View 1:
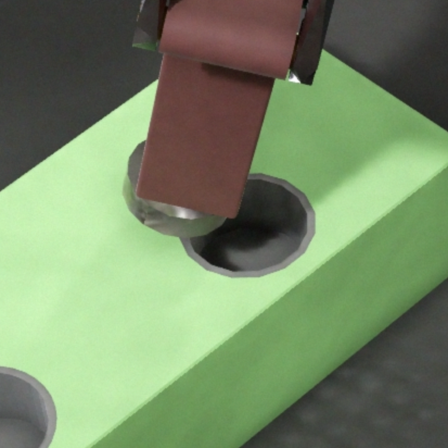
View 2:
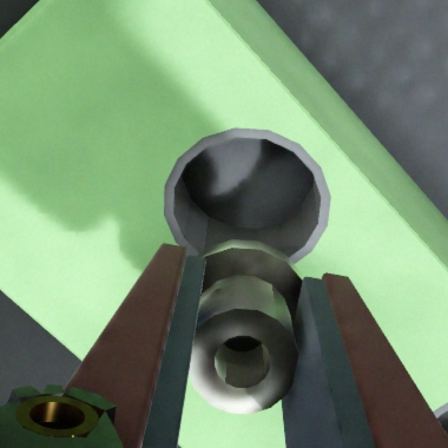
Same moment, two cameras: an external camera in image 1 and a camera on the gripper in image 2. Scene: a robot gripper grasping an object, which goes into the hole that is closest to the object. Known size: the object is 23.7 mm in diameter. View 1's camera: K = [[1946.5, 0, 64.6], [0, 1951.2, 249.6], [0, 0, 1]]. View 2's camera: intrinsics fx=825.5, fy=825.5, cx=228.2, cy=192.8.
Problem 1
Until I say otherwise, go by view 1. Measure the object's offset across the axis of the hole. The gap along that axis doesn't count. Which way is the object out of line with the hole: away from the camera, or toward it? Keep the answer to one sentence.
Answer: It is out of line away from the camera.
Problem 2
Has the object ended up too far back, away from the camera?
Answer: Yes
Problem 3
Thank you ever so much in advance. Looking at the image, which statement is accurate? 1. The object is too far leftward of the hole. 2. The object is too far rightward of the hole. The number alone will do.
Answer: 1
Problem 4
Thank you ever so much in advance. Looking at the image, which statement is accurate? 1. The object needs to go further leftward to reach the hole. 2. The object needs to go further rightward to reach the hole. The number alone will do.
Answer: 2
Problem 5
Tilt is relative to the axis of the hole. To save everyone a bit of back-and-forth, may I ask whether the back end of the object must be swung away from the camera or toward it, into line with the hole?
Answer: Away
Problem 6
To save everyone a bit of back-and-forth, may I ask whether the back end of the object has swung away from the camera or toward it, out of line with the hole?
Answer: Toward
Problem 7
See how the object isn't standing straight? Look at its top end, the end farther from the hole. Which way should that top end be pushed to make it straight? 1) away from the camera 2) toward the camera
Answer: 1
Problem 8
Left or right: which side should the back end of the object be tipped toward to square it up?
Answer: Left
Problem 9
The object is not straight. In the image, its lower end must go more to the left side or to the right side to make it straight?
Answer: right
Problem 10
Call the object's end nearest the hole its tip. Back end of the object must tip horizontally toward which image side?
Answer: Left
